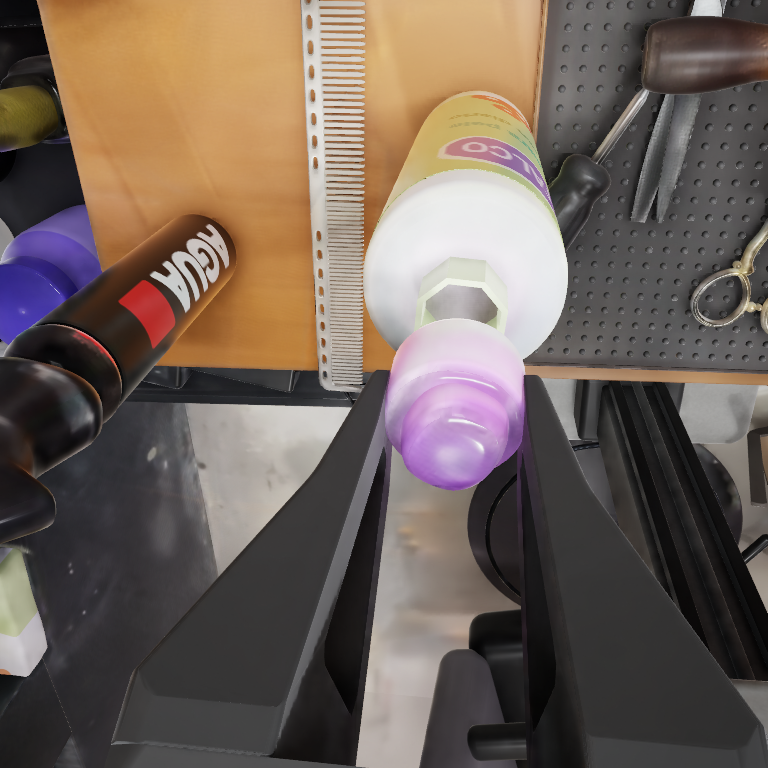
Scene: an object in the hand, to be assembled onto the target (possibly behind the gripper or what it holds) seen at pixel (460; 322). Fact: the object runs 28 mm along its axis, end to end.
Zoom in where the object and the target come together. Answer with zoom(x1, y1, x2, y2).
zoom(300, 210, 620, 530)
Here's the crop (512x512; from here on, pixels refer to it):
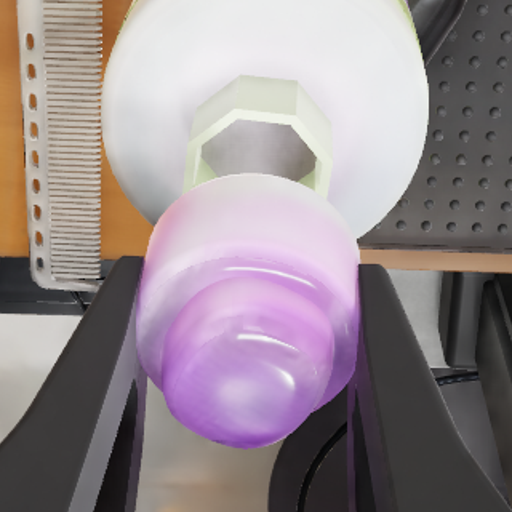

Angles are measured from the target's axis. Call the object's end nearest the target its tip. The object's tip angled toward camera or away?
toward

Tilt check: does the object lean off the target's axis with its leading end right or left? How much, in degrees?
0°

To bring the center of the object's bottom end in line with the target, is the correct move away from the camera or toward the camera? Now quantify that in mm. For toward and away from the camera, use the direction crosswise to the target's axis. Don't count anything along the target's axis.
Toward, 2.6 mm

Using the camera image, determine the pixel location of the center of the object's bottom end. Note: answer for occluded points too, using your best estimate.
(252, 260)

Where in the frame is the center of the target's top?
(256, 180)

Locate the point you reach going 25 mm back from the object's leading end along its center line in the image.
(241, 387)

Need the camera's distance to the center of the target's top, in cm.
16.5 cm

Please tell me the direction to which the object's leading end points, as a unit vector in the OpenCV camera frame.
[0.14, -0.58, 0.80]

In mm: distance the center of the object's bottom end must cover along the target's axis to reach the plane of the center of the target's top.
19.6 mm

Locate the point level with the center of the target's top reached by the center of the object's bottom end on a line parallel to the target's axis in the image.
(257, 196)

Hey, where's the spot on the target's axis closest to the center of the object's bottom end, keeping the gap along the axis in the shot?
(251, 243)
